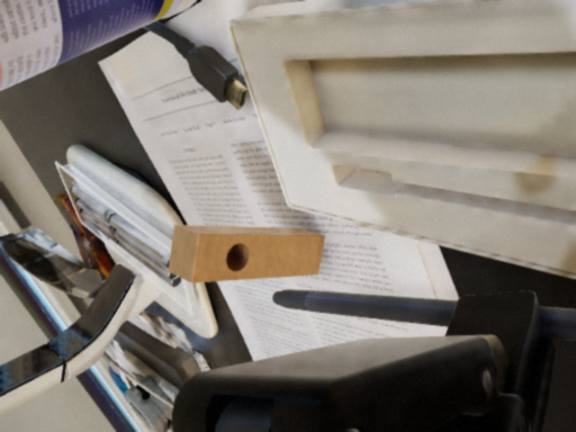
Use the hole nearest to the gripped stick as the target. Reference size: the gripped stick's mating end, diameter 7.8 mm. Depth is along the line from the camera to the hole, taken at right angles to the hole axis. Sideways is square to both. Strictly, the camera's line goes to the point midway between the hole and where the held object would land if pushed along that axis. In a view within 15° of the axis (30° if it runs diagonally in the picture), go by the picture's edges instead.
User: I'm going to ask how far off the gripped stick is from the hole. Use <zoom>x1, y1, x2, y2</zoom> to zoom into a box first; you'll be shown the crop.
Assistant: <zoom>200, 190, 330, 320</zoom>
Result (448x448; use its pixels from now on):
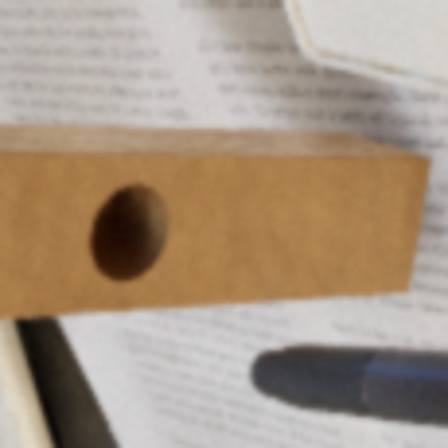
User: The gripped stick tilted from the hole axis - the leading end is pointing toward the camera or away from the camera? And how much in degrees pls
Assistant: away, 7°
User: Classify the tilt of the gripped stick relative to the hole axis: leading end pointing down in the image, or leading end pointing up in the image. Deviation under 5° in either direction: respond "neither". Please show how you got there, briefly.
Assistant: Leading end at [260, 372]
20 mm back along its center line: [376, 382]
If it were straight, that would be at [378, 424]
The difference has a component of 37.7 px up in the image
At about 8.88 px/mm, that's 37.7 / 8.88 = 4.2 mm
Its rear end leans asin(4.2 / 20) = 12° that way, so its leading end points down in the image
Answer: down
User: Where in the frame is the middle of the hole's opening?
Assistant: [130, 233]
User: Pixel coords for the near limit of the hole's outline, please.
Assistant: [95, 217]
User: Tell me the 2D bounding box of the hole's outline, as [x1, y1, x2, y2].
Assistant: [90, 184, 169, 281]
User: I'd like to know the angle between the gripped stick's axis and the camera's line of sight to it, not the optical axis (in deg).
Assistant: 42°
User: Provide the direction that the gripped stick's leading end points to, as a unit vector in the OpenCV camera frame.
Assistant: [-0.68, 0.05, 0.73]
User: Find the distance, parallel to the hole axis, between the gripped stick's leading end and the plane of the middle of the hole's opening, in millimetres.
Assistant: 29.8 mm
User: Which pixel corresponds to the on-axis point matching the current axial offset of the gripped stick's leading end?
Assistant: [283, 293]
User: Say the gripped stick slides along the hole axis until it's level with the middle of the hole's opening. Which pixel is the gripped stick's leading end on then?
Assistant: [109, 305]
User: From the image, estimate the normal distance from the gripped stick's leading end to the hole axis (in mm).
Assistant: 10.0 mm
